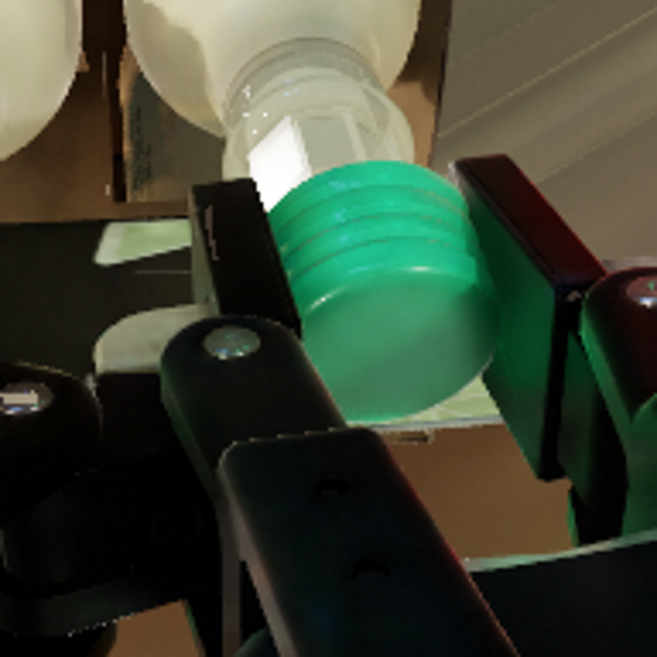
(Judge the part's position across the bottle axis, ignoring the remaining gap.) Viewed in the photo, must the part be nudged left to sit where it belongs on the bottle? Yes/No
Yes

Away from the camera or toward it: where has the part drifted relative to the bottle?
Toward it

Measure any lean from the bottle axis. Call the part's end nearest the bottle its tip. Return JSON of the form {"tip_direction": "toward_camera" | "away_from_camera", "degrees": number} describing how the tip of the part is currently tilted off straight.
{"tip_direction": "toward_camera", "degrees": 11.1}

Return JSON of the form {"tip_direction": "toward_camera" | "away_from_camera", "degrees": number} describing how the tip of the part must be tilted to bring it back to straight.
{"tip_direction": "away_from_camera", "degrees": 11.1}

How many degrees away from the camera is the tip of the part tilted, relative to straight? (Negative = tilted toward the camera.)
-11.1°
